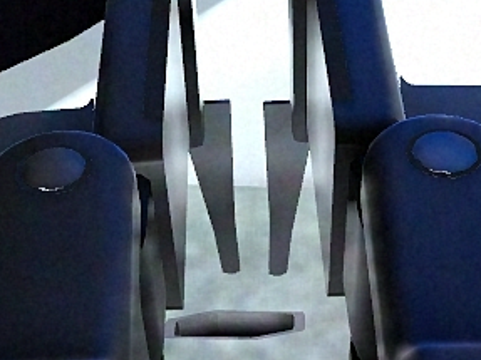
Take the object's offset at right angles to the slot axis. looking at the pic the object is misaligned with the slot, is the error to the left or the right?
to the right
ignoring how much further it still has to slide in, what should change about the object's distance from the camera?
make it closer
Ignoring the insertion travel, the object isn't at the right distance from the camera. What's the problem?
It's too far from the camera.
